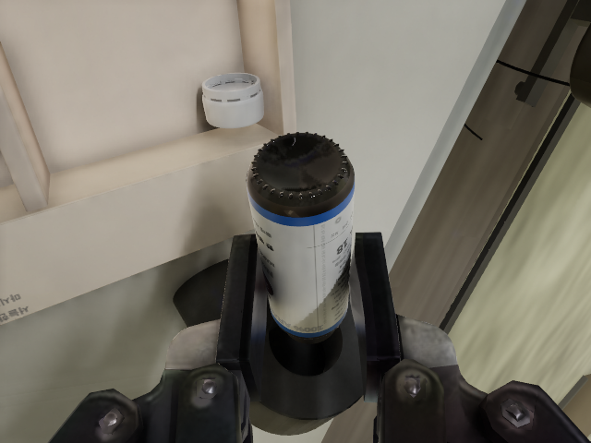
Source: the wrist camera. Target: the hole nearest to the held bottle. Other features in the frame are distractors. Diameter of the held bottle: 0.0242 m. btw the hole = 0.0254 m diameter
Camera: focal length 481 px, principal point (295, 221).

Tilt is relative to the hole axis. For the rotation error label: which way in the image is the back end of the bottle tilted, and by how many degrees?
Left, 15°
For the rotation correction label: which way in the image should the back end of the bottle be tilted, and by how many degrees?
Right, 15°
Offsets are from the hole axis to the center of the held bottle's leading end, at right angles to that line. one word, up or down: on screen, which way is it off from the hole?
up
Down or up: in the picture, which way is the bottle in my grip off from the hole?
up
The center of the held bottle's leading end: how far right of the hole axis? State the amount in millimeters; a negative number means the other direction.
-0.4
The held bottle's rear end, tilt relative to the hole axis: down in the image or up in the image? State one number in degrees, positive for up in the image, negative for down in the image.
8
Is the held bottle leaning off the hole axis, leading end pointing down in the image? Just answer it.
Yes
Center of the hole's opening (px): (306, 337)
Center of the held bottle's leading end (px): (310, 318)
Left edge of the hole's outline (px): (268, 335)
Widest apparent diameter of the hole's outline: 77 px
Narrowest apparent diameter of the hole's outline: 71 px
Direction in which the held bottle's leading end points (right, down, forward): [0.06, 0.63, 0.77]
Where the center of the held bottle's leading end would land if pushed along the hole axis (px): (304, 325)
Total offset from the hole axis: 4.1 mm
